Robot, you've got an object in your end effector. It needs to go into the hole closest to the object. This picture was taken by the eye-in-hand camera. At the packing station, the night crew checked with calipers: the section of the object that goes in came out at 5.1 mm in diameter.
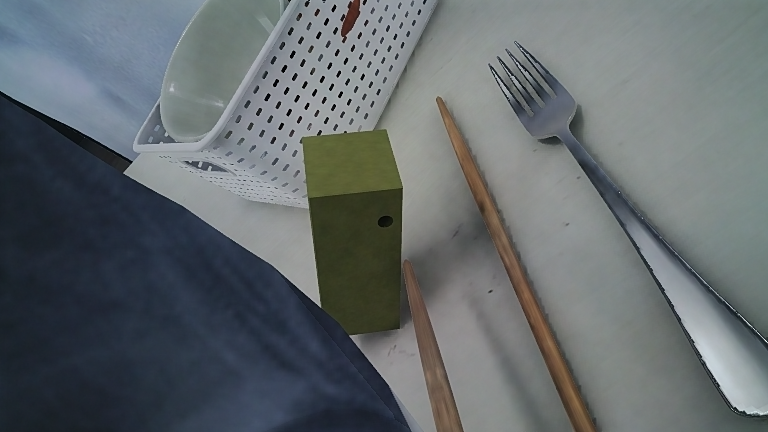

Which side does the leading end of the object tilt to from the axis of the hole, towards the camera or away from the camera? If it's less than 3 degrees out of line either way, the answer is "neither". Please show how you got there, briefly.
If it were straight, the object would be seen about 48° from end-on
It's seen about 35° from end-on
Its back end leans 48 - 35 = 13° towards the camera, so its leading end points away from the camera
Final answer: Away

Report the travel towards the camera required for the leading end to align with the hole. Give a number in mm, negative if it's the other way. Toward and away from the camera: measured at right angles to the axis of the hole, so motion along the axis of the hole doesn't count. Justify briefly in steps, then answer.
Leading end at [405, 260], hole at [385, 221]
Gap along the axis ≈ 5.0 mm
Pushed straight in, it lands at [403, 251]
Its miss has a component of 33.6 px away from the camera
Scale that way ≈ 1.79 px/mm
Offset = 33.6 / 1.79 = 18.8 mm
Final answer: 18.8
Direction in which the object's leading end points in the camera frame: [-0.11, -0.50, 0.86]
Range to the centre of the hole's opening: 22.3 cm
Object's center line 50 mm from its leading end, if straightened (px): [433, 368]
